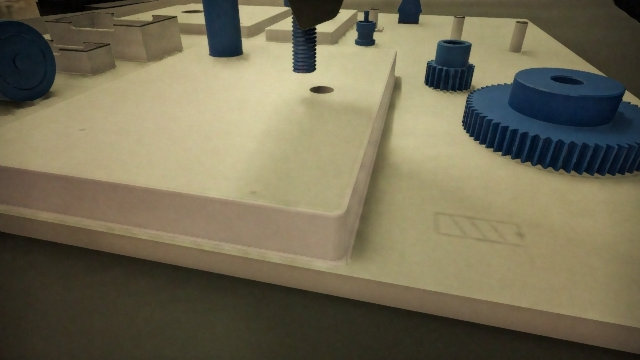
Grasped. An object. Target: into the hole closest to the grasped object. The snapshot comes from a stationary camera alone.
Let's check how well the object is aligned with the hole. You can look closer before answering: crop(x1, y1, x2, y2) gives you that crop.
crop(240, 20, 370, 150)
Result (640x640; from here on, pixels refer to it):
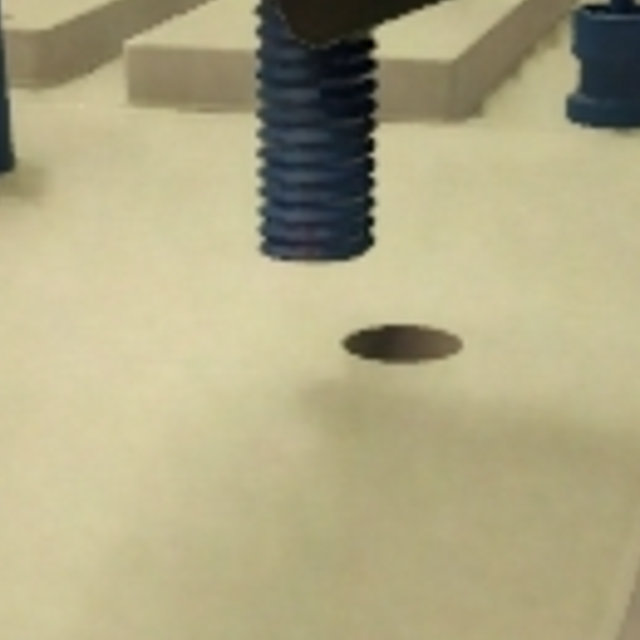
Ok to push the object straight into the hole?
No. Shift the object 6 mm right and 6 mm away from the camera. Then guide it straight in.
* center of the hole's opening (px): (402, 342)
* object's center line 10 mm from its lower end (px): (316, 99)
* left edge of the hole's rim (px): (342, 342)
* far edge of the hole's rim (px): (401, 323)
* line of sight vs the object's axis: 76°
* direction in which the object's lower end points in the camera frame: [-0.02, 0.86, 0.50]
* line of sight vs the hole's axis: 72°
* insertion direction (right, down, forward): [-0.01, 0.86, 0.52]
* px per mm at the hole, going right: 13.3
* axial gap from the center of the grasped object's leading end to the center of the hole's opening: 9 mm
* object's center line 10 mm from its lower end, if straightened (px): (314, 99)
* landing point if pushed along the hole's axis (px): (318, 370)
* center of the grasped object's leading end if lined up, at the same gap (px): (403, 225)
